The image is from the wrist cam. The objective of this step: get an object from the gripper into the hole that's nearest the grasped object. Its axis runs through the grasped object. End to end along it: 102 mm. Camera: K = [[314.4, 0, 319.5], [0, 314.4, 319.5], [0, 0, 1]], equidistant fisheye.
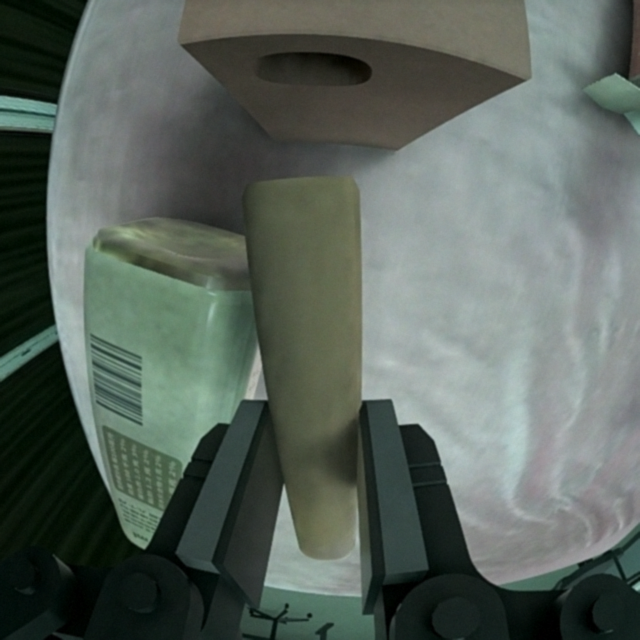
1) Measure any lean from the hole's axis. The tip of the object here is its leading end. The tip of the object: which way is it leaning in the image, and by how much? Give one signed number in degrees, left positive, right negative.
6.9°
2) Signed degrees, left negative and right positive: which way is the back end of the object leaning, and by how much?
+6.9°
